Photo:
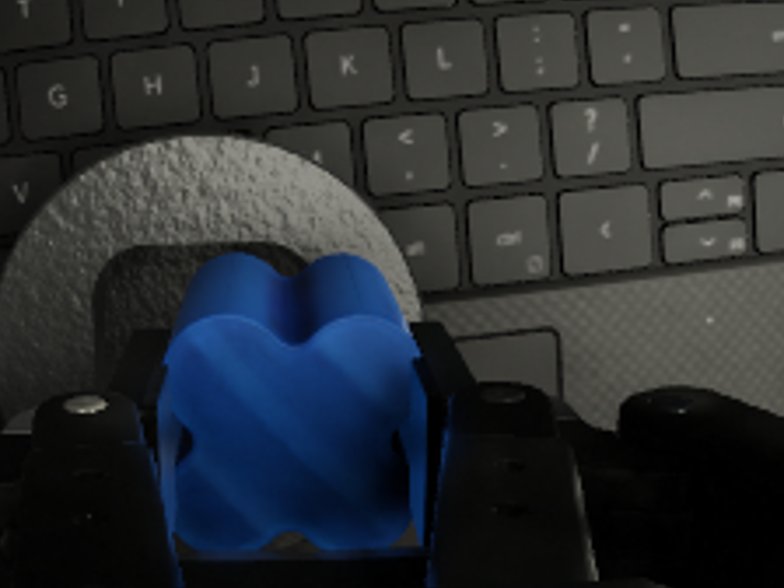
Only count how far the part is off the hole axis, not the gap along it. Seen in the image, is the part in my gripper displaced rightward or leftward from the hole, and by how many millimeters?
Rightward, 14.3 mm

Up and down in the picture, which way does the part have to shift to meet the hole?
Down

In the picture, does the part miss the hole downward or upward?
It misses upward in the picture.

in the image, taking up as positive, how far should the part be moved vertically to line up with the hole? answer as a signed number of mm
-1.3 mm

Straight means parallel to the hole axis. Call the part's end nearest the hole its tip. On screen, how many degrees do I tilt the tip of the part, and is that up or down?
5°, down
